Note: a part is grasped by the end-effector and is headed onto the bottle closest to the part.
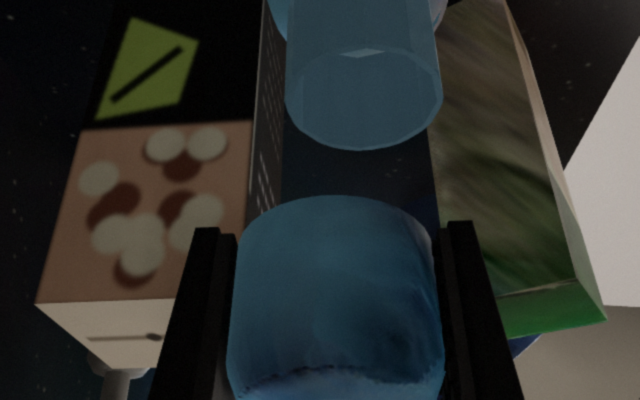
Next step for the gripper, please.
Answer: Swing the part's back end 7 degrees further from the camera, pivoting on its leading end. Move the part 7 mm to the right and 13 mm nearer to the camera. Then guide it straight on.
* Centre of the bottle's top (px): (364, 103)
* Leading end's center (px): (334, 257)
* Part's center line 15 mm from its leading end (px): (335, 324)
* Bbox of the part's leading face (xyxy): [238, 195, 431, 305]
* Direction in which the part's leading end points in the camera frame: [0.01, -0.77, 0.64]
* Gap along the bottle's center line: 29 mm
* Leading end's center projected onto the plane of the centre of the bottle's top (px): (332, 142)
